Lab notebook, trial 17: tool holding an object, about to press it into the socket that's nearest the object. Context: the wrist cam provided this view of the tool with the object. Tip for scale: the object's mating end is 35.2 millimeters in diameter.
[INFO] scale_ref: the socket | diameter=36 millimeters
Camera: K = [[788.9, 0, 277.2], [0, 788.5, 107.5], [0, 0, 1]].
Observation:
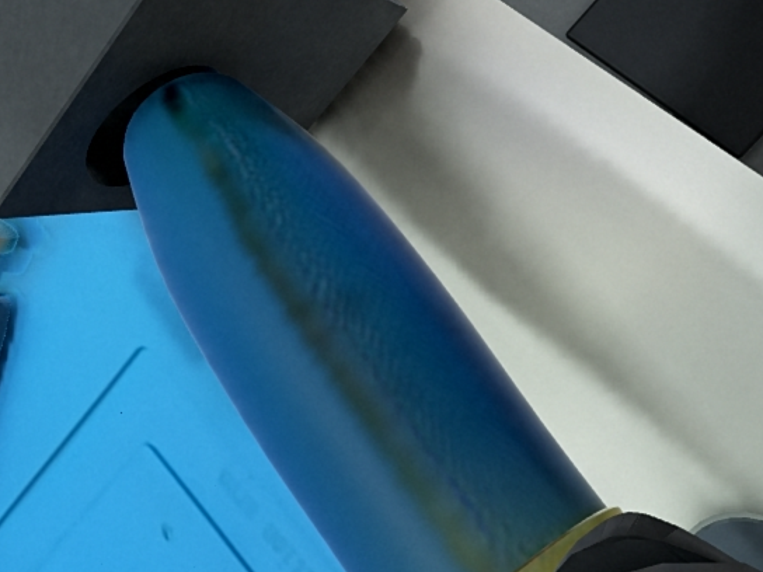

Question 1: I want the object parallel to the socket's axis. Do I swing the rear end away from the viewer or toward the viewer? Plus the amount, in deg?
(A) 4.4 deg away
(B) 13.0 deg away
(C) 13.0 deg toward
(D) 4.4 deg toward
B
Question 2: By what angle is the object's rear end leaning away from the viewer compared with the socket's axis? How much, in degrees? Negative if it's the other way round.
-13.0
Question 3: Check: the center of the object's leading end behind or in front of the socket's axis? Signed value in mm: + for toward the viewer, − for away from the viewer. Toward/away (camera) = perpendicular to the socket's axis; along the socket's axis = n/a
1.3
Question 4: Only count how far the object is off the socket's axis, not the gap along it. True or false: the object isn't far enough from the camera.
True
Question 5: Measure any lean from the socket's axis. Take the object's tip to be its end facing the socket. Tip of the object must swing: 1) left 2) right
1
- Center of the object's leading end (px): x=183, y=122
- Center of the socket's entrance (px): x=159, y=128
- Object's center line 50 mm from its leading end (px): x=305, y=295
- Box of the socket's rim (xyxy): [85, 65, 226, 186]
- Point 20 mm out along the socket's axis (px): x=212, y=193
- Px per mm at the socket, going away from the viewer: 2.3
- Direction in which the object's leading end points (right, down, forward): [-0.50, -0.60, 0.62]
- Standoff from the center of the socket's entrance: 3.4 mm
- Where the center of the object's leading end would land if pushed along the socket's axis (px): x=175, y=112
